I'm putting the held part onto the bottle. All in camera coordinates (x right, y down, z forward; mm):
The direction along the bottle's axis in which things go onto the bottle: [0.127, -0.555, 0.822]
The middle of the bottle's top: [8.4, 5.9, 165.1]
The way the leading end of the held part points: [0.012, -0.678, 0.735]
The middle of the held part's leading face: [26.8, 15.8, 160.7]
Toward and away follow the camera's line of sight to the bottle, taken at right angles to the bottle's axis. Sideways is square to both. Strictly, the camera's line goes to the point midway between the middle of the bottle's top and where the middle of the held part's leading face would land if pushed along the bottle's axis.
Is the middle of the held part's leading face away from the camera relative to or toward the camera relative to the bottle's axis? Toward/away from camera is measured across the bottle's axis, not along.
Away
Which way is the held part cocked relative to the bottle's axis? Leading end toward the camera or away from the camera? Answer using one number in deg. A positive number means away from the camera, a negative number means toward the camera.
-9
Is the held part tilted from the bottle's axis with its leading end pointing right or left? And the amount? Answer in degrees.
Left, 6°
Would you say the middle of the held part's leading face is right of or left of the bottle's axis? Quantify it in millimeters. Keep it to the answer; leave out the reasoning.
Right, 19.3 mm
